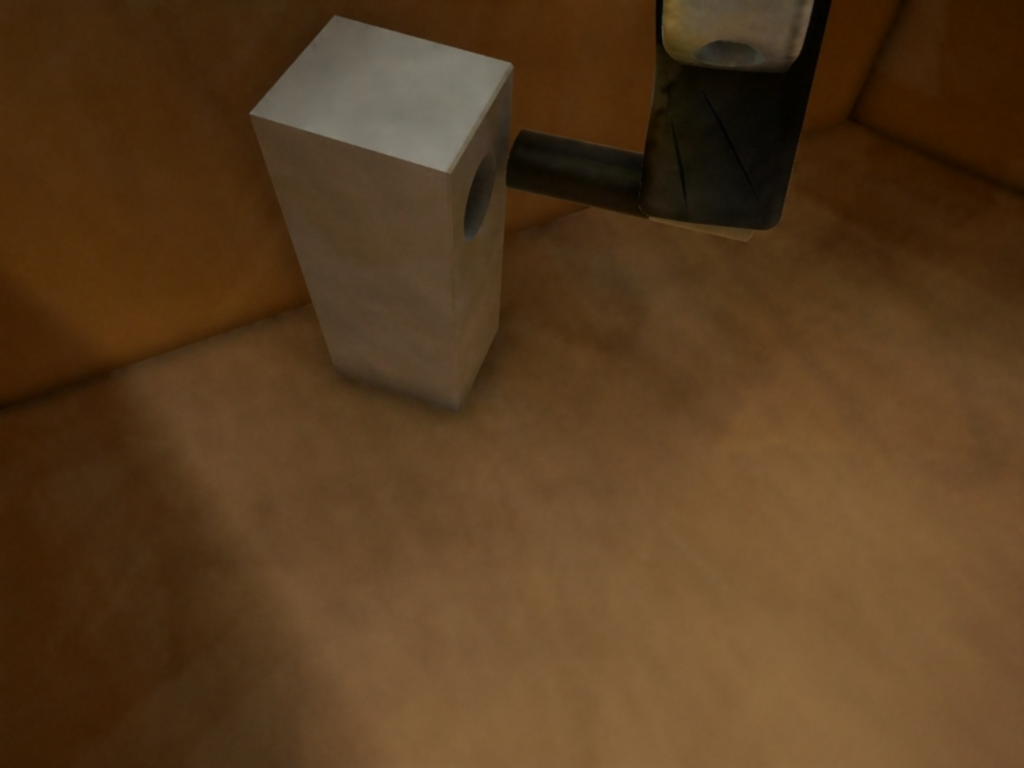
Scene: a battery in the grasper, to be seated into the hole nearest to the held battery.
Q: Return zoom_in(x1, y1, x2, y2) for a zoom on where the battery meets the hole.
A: zoom_in(400, 20, 700, 320)
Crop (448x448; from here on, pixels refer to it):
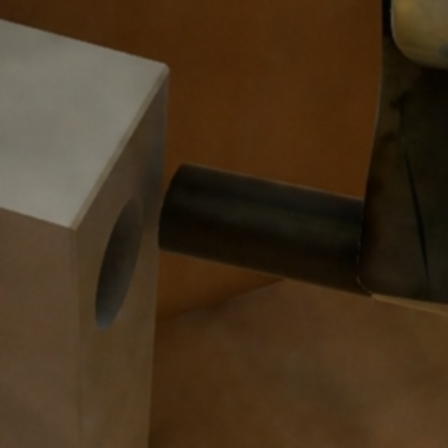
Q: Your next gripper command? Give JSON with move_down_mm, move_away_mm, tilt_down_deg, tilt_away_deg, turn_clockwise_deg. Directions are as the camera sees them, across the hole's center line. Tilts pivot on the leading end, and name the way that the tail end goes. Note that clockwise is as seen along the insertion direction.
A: {"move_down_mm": 7.7, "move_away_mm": -6.5, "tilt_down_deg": 3, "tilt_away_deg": 3, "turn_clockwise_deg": 0}
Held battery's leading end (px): [169, 206]
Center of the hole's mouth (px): [120, 263]
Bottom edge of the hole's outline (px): [102, 330]
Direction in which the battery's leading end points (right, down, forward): [-0.94, -0.27, 0.19]
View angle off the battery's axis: 75°
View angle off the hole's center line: 75°
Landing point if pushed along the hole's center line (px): [150, 201]
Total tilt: 4°
